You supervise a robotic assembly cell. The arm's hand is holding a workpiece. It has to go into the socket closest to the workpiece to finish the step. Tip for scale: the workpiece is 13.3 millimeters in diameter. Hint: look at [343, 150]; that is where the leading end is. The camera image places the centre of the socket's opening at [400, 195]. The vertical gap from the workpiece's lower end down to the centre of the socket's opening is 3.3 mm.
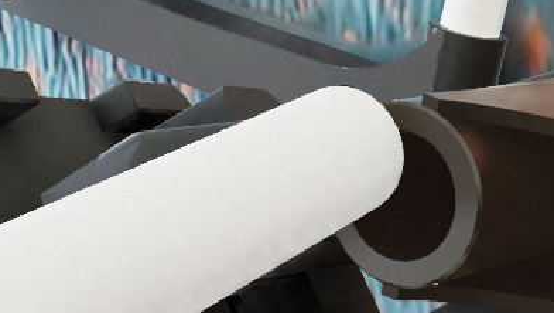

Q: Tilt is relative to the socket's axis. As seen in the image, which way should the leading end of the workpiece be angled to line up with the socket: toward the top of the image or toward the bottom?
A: bottom

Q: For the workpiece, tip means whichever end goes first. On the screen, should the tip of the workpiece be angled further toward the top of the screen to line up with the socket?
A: No

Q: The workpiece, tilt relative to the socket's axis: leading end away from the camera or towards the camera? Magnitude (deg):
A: Away, 9 deg

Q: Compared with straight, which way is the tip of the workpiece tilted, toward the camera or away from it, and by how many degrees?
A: Away from the camera, 9°

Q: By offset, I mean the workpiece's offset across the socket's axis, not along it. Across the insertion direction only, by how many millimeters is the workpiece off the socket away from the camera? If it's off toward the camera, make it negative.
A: +3.5 mm

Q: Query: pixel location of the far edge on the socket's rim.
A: [347, 204]

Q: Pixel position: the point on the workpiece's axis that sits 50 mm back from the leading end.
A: [63, 292]

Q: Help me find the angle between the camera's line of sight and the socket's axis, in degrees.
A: 35 deg

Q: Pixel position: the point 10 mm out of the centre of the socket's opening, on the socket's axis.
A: [342, 207]

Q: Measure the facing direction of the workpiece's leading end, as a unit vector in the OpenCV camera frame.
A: [0.40, -0.21, 0.89]

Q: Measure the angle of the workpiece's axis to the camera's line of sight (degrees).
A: 29 deg

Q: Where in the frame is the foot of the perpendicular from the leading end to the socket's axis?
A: [381, 199]

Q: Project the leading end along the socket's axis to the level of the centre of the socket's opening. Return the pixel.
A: [362, 147]
